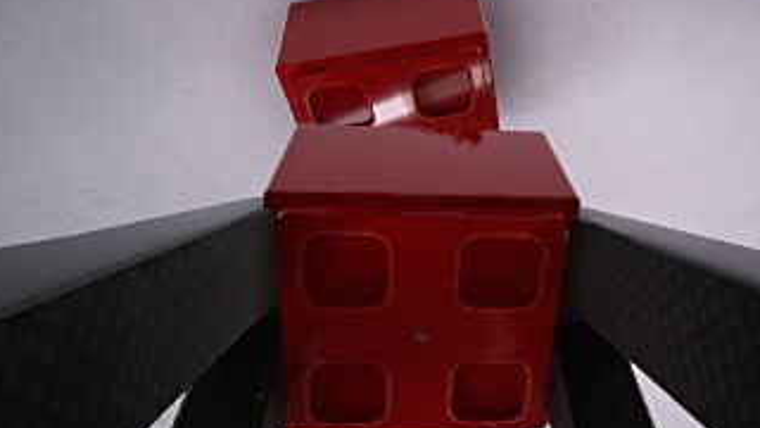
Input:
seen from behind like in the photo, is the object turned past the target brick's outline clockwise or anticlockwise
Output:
clockwise
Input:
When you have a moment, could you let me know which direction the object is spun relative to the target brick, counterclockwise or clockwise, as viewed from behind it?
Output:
Clockwise
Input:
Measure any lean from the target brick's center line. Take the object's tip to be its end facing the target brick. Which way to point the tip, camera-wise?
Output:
Toward the camera.
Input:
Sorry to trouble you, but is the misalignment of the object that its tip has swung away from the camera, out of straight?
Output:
Yes
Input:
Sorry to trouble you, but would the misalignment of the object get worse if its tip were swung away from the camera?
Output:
Yes
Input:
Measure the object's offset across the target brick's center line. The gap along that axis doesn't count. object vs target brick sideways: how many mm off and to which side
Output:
1.9 mm, right
